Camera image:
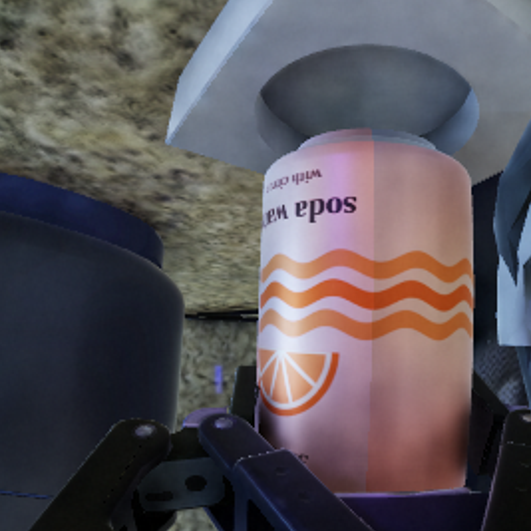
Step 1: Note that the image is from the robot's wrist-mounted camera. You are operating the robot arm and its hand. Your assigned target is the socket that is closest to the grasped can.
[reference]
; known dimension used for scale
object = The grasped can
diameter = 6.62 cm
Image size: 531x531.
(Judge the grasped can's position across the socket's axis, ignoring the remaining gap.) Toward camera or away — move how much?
10.1 mm toward the camera.
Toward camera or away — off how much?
10.1 mm away from the camera.
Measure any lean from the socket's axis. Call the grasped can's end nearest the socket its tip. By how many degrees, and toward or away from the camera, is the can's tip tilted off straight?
13 degrees, toward the camera.
